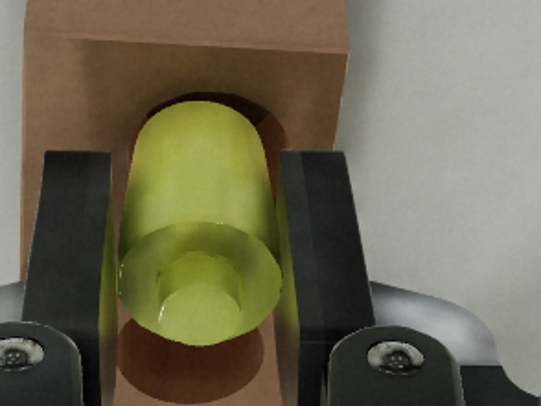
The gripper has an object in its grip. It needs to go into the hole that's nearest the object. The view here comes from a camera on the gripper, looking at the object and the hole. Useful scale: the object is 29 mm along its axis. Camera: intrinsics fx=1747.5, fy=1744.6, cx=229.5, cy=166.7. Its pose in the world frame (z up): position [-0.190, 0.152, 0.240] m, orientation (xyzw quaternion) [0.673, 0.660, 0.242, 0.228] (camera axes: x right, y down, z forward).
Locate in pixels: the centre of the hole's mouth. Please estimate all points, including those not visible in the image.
(209, 158)
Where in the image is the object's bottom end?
(198, 151)
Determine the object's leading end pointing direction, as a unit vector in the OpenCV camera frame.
[-0.02, -0.62, 0.79]
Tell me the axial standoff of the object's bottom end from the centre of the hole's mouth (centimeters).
0.3
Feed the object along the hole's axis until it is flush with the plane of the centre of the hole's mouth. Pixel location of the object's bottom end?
(198, 138)
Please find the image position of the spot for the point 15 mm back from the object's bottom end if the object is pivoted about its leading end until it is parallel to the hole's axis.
(199, 233)
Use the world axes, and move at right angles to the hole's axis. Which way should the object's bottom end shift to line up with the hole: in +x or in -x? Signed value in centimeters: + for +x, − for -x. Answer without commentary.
0.3
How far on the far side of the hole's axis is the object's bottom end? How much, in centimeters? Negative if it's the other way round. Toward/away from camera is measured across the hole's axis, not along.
-0.3
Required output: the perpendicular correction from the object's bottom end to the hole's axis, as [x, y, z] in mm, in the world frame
[3.1, 1.3, 0.0]
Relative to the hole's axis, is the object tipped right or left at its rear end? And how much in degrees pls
0°
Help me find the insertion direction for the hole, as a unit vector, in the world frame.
[0.00, 0.00, -1.00]
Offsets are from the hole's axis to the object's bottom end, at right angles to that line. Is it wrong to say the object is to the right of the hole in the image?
Yes
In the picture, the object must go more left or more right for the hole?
More right
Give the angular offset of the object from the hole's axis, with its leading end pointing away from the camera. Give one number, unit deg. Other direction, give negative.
1
